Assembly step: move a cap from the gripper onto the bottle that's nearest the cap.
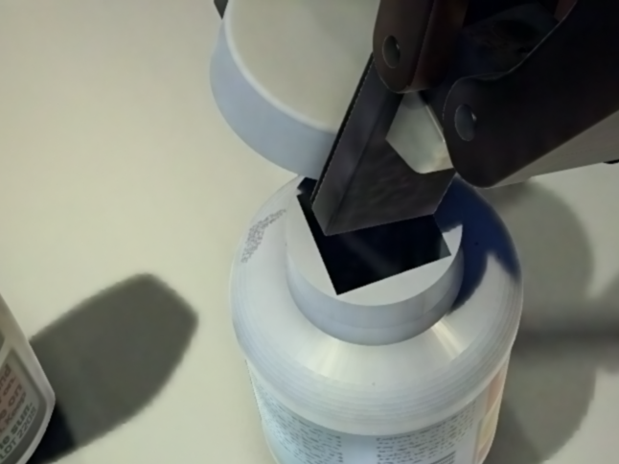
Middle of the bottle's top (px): [372, 224]
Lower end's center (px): [323, 90]
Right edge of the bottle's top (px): [463, 218]
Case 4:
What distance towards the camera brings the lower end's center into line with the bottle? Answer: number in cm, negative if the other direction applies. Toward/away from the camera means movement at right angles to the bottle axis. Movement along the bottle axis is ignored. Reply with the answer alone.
1.83
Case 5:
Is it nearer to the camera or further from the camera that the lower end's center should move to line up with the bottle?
Nearer
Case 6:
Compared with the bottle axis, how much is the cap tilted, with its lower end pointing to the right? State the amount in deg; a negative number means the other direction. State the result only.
-19
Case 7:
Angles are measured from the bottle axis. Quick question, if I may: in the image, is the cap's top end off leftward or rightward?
It is off 19° rightward.
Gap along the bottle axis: 1.52 cm
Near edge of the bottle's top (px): [378, 306]
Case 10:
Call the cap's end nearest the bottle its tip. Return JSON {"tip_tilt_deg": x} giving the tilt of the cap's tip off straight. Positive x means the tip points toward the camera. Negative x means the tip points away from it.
{"tip_tilt_deg": 8}
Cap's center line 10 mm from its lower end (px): [339, 49]
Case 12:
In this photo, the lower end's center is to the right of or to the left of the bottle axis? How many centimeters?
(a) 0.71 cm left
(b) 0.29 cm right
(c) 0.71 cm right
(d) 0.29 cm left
a
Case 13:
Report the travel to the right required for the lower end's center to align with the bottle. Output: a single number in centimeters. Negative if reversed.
0.71
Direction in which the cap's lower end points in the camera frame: [-0.25, 0.50, 0.83]
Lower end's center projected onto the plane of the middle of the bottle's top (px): [327, 137]
